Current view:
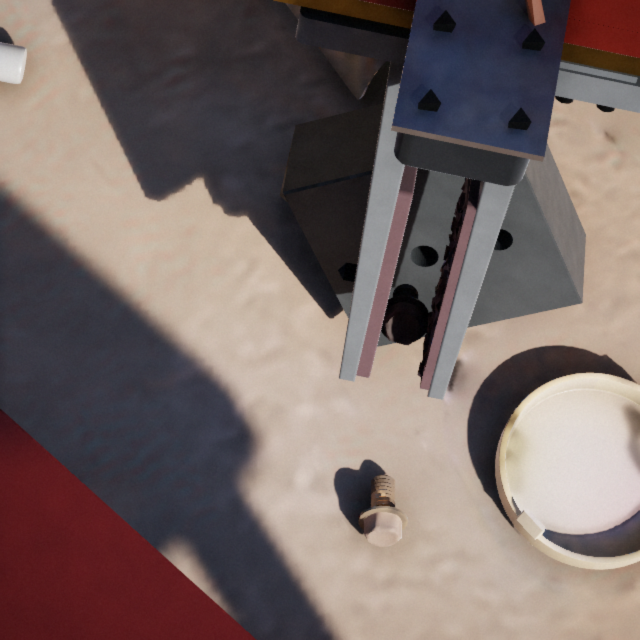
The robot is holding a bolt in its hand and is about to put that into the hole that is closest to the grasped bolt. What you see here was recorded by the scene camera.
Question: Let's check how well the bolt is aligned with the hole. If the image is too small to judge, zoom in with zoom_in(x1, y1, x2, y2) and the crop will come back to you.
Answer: zoom_in(310, 200, 500, 390)
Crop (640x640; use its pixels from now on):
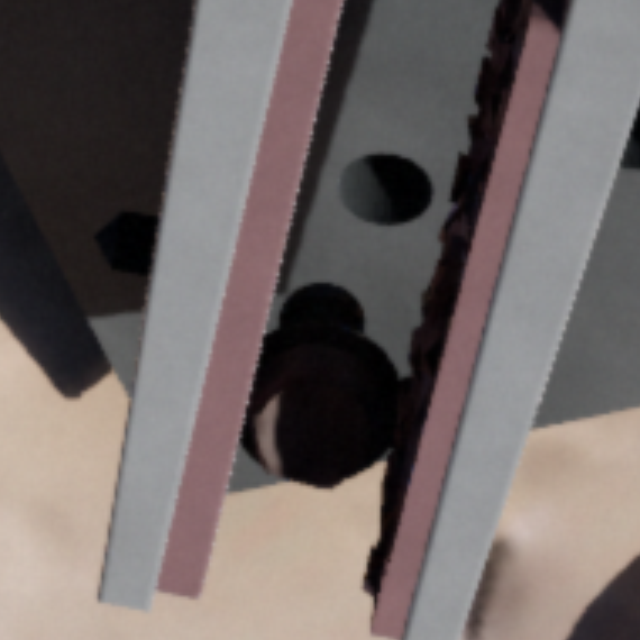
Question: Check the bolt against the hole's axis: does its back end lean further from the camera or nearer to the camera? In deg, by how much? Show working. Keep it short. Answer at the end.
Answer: If it were straight, the bolt would be seen about 43° from end-on
It's seen about 24° from end-on
Its back end leans 43 - 24 = 19° nearer to the camera, so its leading end points further from the camera
Final answer: 19 deg nearer
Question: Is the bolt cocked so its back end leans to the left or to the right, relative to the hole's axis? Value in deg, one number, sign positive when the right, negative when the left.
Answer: 1
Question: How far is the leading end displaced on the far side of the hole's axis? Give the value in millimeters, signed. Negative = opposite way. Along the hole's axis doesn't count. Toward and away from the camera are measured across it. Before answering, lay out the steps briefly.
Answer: Leading end at (322, 318), hole at (385, 189)
Gap along the axis ≈ 10.2 mm
Pushed straight in, it lands at (335, 216)
Its miss has a component of 33.4 px further from the camera
Scale that way ≈ 10.91 px/mm
Offset = 33.4 / 10.91 = 3.1 mm
Final answer: 3.1
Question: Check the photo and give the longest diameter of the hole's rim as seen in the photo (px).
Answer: 96
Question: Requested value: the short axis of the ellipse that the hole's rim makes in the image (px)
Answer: 71
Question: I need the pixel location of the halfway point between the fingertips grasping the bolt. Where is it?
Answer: (292, 521)
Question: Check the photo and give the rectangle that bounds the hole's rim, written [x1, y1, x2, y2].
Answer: [337, 153, 433, 225]
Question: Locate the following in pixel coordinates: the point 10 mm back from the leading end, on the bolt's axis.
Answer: (317, 380)
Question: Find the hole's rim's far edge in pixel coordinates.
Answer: (380, 224)
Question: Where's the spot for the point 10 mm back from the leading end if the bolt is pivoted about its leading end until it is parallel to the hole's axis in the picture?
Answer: (309, 420)
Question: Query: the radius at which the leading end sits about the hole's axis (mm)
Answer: 4.4
